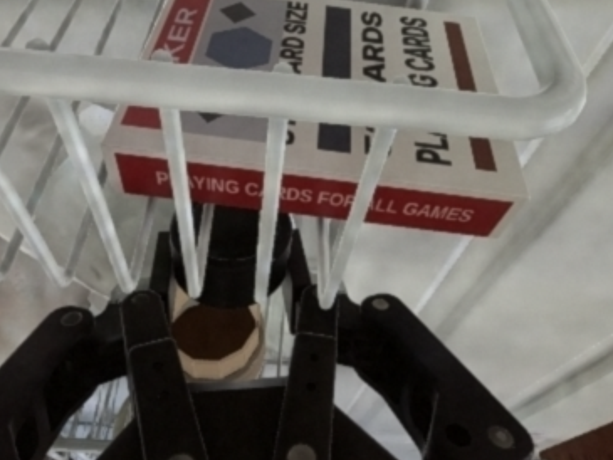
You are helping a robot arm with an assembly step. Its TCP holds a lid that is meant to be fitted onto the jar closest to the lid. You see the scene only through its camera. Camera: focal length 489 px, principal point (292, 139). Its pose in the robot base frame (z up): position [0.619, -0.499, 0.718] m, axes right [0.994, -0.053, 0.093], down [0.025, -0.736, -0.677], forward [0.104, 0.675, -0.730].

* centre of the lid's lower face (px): (231, 259)
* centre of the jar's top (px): (212, 314)
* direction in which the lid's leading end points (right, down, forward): [-0.09, 0.80, 0.59]
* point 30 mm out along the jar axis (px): (210, 277)
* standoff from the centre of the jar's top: 16 mm
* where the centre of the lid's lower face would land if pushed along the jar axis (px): (231, 278)
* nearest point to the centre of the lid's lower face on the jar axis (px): (211, 295)
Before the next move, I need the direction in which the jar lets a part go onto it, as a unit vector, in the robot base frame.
[0.00, 0.00, -1.00]
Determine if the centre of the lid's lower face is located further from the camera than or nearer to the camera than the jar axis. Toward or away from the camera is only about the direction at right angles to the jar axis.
further
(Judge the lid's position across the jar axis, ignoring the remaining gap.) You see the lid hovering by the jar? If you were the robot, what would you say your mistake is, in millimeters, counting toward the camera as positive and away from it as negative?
-14 mm
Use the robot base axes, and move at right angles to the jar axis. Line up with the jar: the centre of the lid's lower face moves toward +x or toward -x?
-x
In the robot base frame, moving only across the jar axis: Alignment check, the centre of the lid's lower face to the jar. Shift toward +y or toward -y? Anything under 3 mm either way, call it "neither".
-y
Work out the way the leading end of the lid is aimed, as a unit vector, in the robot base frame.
[-0.01, -0.19, -0.98]
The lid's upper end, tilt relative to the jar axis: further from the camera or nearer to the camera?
further
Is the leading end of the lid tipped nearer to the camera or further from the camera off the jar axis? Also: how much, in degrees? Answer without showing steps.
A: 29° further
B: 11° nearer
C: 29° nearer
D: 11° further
B
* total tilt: 11°
